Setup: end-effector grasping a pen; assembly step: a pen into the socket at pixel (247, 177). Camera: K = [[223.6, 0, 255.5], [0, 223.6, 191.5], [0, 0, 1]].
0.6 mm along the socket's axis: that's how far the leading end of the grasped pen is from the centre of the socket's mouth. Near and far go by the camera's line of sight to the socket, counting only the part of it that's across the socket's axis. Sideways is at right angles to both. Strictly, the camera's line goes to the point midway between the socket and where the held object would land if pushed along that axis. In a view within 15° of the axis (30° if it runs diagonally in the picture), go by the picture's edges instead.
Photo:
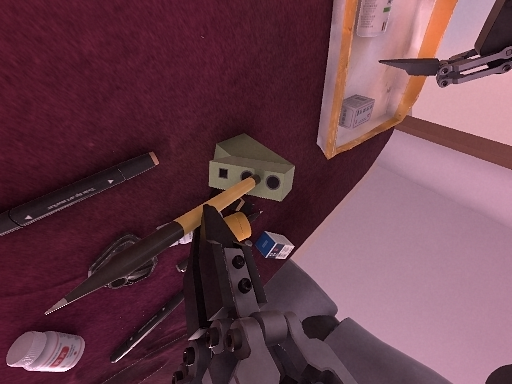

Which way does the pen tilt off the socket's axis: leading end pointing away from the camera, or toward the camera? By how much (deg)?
5° toward

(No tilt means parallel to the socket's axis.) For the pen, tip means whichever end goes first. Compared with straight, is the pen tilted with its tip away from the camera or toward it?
It's tilted with its tip toward the camera.

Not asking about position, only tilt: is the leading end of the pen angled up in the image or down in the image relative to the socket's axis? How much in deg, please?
1° up

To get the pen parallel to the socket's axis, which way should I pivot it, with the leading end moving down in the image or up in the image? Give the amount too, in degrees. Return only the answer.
1° down

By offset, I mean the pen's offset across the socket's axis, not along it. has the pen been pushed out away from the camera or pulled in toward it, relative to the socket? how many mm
pulled in toward the camera, 7.2 mm

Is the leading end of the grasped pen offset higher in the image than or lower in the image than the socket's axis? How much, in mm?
4.6 mm lower

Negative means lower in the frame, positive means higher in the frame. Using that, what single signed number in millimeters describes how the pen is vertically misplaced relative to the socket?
-4.6 mm

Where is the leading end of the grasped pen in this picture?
[256, 179]

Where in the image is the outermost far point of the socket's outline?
[242, 180]

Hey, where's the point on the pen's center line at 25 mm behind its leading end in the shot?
[242, 187]

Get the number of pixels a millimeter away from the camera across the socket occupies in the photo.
1.1

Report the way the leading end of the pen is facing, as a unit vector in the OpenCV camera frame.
[0.41, -0.31, 0.86]

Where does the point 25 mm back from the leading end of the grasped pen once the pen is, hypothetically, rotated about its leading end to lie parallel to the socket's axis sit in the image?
[244, 185]

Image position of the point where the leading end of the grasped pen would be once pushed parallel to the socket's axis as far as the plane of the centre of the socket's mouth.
[256, 178]

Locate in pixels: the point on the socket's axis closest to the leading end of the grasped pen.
[246, 177]
